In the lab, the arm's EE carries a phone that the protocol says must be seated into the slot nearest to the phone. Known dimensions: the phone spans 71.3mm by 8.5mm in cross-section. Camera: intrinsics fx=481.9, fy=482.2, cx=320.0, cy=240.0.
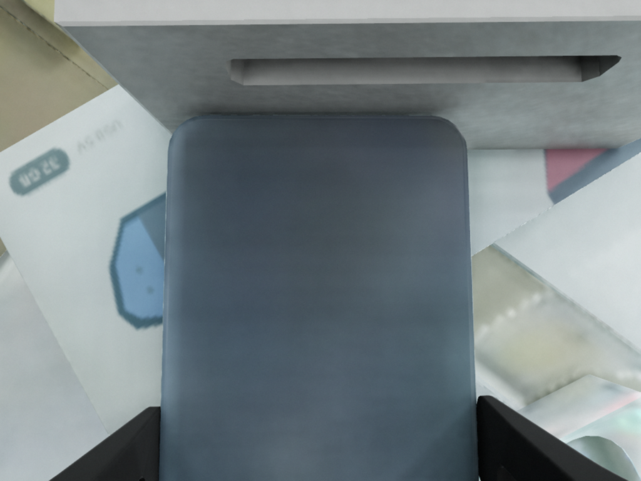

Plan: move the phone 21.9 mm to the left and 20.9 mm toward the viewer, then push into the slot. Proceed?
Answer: Not yet. That move goes the wrong way. Move the phone 21.9 mm to the right and 20.9 mm toward the viewer. Then push it straight in.
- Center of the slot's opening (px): (418,71)
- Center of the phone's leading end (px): (318,118)
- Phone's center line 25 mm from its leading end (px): (318,219)
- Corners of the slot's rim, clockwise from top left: (221,59), (628,55), (591,81), (233,85)
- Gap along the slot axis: 1.4 mm
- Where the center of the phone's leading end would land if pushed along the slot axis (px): (317,112)
